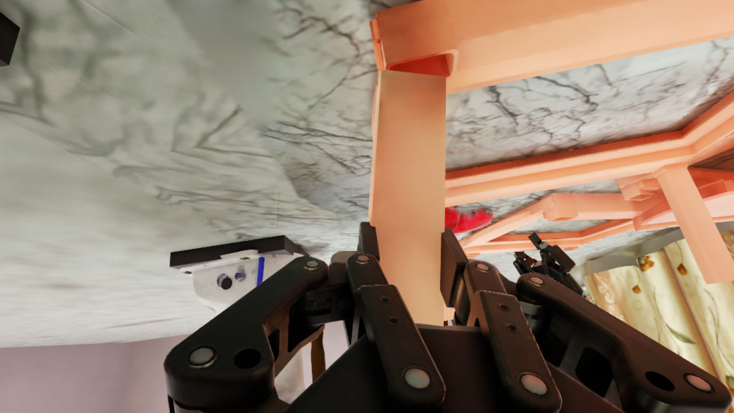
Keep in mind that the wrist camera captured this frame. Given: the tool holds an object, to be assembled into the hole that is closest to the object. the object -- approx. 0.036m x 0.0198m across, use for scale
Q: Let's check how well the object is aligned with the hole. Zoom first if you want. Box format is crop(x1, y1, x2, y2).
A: crop(250, 0, 630, 380)
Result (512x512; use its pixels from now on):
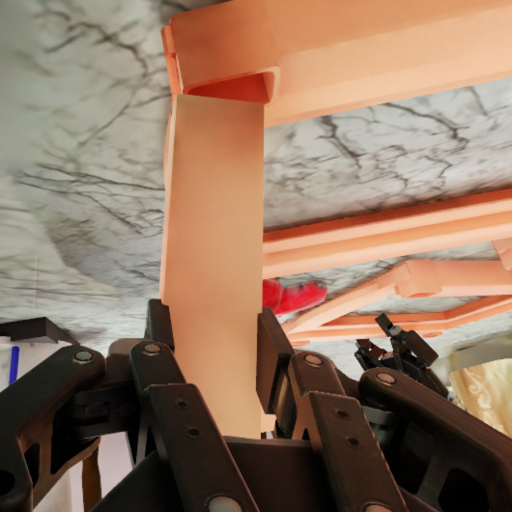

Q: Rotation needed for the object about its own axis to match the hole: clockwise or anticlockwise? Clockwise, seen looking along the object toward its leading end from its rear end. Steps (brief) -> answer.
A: Across its leading end, its midline runs from (173, 108) to (258, 118)
Matched to the hole, that would run from (173, 114) to (260, 111)
So it's rolled about 14° clockwise
Answer: anticlockwise

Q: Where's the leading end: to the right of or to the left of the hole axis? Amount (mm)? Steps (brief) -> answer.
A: Leading end at (215, 113), hole at (231, 96)
Gap along the axis ≈ 9.6 mm
Pushed straight in, it lands at (212, 95)
Its miss has a component of 18.2 px to the left
Scale that way ≈ 2.41 px/mm
Offset = 18.2 / 2.41 = 7.6 mm
Answer: 7.6 mm left

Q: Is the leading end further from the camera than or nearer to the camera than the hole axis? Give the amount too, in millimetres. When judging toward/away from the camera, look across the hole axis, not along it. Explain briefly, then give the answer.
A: Leading end at (215, 113), hole at (231, 96)
Gap along the axis ≈ 9.6 mm
Pushed straight in, it lands at (212, 95)
Its miss has a component of 6.6 px nearer to the camera
Scale that way ≈ 1.6 px/mm
Offset = 6.6 / 1.6 = 4.1 mm
Answer: 4.1 mm nearer

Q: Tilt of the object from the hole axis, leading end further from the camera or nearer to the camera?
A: nearer

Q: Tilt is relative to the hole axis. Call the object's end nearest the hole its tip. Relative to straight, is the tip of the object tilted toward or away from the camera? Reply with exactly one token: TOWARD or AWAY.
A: TOWARD

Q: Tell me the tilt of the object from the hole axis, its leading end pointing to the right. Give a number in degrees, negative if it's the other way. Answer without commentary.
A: 12

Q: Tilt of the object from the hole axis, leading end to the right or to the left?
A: right

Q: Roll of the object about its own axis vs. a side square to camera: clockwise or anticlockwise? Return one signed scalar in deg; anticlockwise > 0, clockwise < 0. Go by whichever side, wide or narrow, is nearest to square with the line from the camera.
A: -10

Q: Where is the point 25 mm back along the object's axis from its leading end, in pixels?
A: (213, 167)

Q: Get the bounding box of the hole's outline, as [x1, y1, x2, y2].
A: [186, 69, 276, 120]

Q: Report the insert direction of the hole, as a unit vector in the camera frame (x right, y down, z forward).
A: [-0.13, -0.93, 0.35]

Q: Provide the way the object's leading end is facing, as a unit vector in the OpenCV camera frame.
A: [0.07, -0.96, 0.25]

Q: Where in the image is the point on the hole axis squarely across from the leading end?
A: (235, 114)
